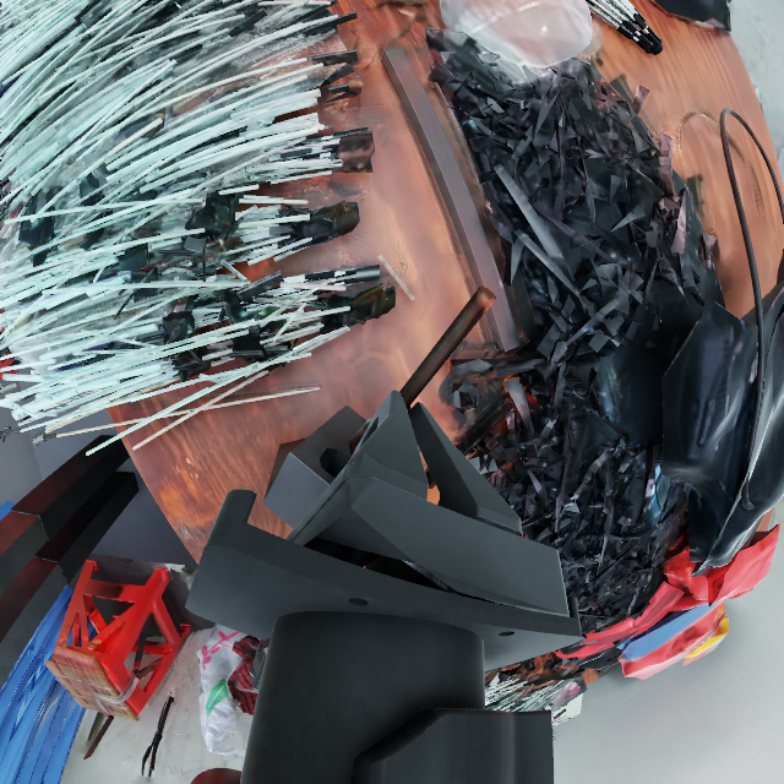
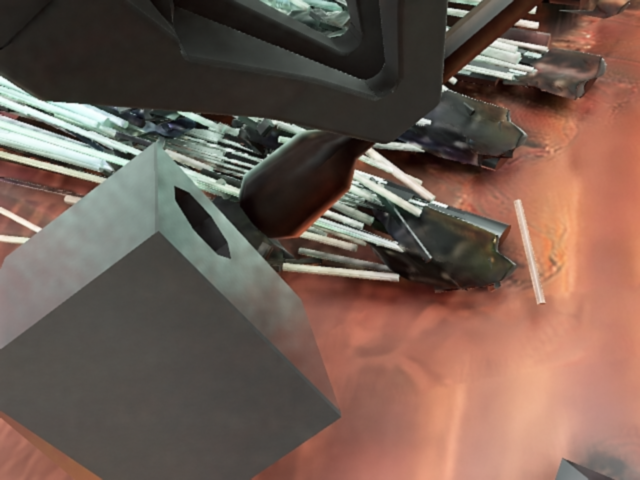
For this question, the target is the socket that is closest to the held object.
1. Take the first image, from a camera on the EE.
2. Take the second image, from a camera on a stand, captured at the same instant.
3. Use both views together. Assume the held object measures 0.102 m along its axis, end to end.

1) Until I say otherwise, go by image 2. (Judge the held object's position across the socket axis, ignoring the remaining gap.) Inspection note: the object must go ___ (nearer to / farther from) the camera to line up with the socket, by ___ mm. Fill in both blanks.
Farther from, 4.8 mm

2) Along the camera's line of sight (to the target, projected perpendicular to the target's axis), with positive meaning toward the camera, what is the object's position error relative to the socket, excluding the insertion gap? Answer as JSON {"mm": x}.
{"mm": 4.8}

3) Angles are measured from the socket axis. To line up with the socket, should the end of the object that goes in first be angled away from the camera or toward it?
toward

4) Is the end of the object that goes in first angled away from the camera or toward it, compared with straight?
away

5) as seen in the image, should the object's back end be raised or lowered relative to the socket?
it should be lowered.

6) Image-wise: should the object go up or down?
Up

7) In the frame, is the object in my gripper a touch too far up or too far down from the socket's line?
down
